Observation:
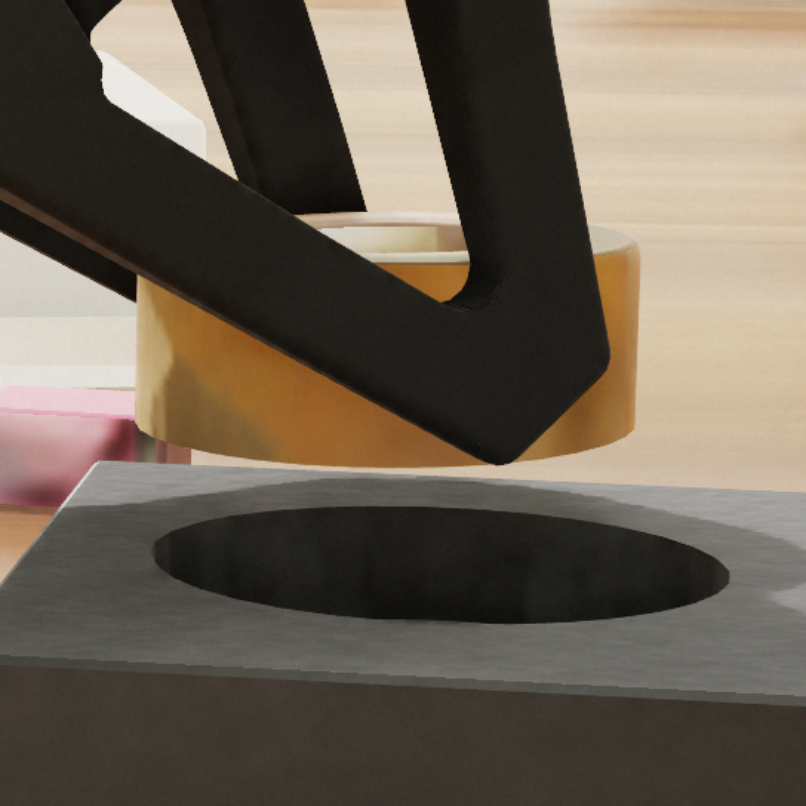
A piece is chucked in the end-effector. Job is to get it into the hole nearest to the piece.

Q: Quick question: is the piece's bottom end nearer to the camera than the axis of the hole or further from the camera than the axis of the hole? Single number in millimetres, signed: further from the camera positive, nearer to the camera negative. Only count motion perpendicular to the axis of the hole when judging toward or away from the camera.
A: 20.0

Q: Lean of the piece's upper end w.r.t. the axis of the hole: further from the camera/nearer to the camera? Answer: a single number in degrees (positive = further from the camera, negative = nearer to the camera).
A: -1

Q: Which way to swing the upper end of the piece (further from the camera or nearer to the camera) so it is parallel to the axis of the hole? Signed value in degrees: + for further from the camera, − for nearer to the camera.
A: 1

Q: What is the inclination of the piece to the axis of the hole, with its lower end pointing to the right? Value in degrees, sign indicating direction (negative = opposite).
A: 2

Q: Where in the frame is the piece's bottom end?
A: (383, 422)

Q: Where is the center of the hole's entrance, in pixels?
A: (438, 561)

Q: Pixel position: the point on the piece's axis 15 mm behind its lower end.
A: (384, 263)

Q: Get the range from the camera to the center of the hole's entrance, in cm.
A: 35.7 cm

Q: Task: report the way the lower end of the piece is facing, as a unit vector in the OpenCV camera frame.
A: [0.01, 0.96, 0.28]

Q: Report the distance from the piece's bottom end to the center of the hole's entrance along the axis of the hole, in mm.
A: 8.6 mm

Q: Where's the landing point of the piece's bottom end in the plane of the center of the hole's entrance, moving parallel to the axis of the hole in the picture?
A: (380, 512)
